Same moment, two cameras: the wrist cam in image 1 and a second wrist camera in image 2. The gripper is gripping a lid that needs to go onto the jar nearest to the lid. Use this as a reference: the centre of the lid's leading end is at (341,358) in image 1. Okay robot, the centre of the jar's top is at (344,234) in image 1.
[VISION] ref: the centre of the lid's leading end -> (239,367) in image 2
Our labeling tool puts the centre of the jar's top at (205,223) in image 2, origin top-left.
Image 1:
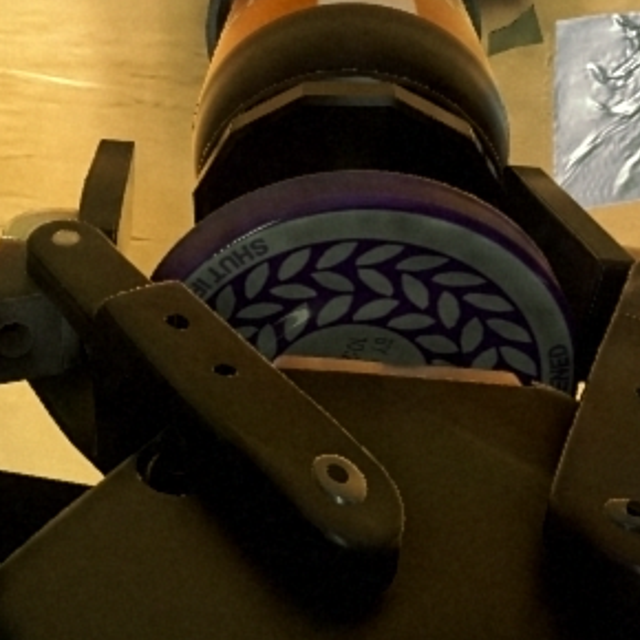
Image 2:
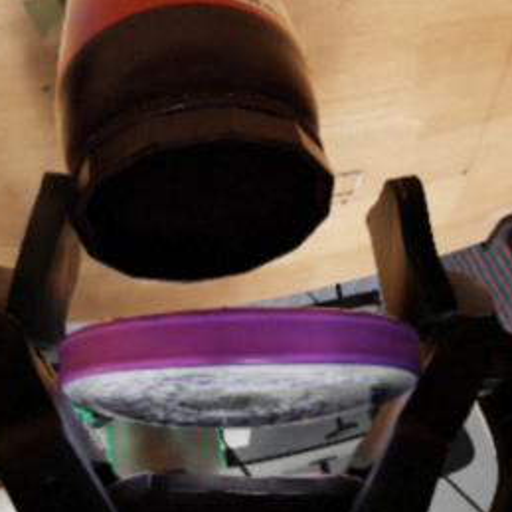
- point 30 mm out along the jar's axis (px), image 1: (345,335)
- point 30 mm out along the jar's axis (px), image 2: (231,345)
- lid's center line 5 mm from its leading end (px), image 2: (241,391)
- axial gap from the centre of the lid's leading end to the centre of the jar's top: 35.0 mm
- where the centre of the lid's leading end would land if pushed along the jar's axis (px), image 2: (208,221)
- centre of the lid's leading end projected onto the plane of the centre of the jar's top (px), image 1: (341,236)
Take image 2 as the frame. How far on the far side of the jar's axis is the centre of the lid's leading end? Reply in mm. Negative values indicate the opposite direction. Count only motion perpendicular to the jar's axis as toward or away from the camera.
-0.5
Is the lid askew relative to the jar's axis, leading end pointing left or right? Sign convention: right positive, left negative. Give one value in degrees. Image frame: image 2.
9
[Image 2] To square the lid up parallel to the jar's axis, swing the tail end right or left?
right
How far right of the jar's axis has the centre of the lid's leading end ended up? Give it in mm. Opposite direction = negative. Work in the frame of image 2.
0.7
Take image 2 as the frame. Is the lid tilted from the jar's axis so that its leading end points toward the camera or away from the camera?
toward
